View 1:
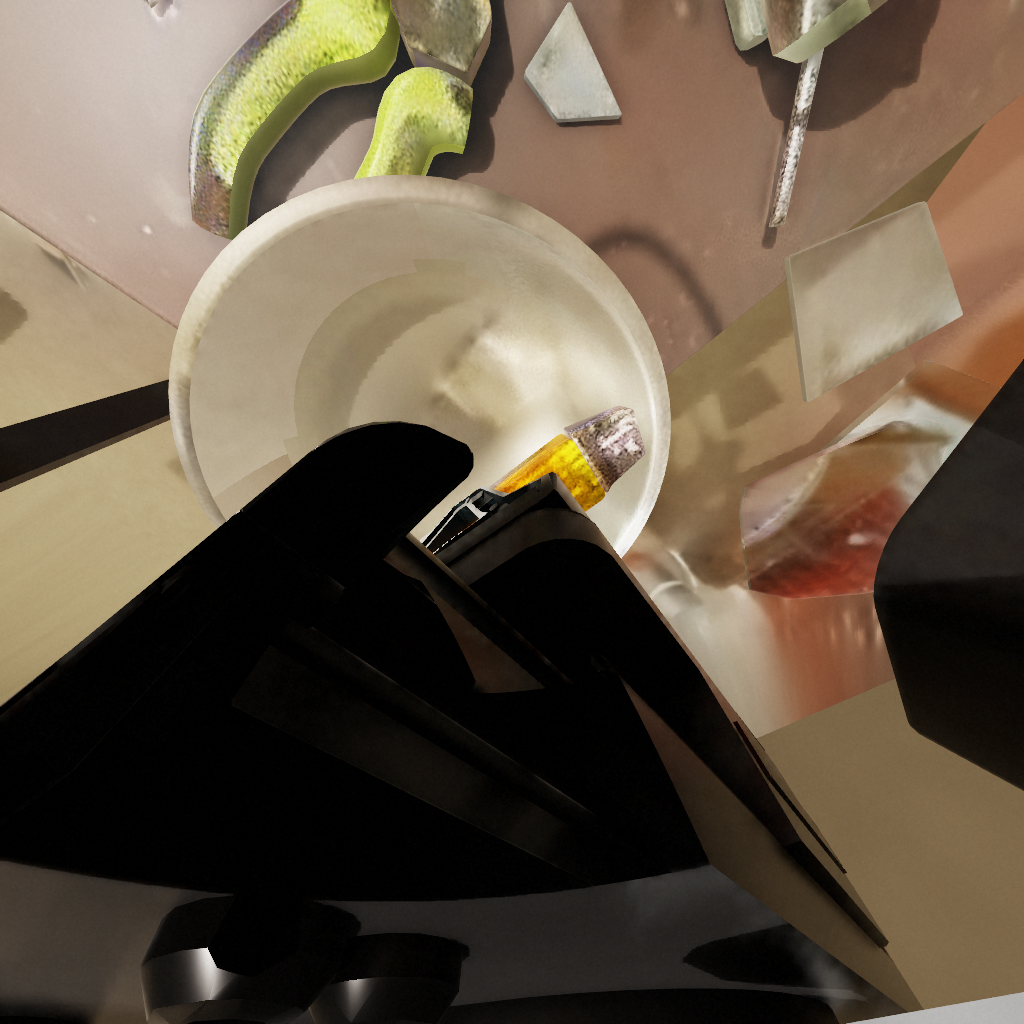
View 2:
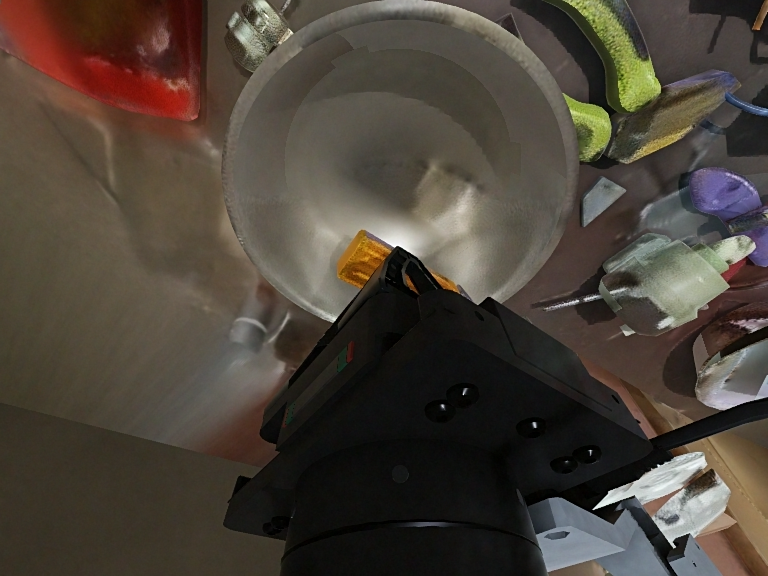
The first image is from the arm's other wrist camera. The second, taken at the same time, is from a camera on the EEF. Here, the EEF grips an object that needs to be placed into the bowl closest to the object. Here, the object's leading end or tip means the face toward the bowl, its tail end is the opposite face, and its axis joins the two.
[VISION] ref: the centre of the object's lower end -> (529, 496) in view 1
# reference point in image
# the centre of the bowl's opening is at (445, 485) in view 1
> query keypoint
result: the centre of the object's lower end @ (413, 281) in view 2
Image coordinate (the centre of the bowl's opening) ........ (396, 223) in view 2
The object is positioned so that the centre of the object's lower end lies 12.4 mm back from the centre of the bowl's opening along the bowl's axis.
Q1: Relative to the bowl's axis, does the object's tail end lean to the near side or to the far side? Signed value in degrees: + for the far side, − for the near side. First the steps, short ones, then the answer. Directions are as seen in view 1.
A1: If it were straight, the object would be seen about 31° from end-on
It's seen about 22° from end-on
Its tail end leans 31 - 22 = 9° to the near side, so its leading end points to the far side
So: -9
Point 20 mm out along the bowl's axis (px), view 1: (441, 514)
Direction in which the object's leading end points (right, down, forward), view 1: [-0.11, -0.37, 0.92]
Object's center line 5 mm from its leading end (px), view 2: (415, 287)
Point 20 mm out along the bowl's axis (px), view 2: (396, 244)
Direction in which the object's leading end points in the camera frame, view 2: [-0.14, -0.61, 0.78]
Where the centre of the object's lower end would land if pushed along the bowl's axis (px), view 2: (412, 267)
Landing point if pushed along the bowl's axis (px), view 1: (525, 480)
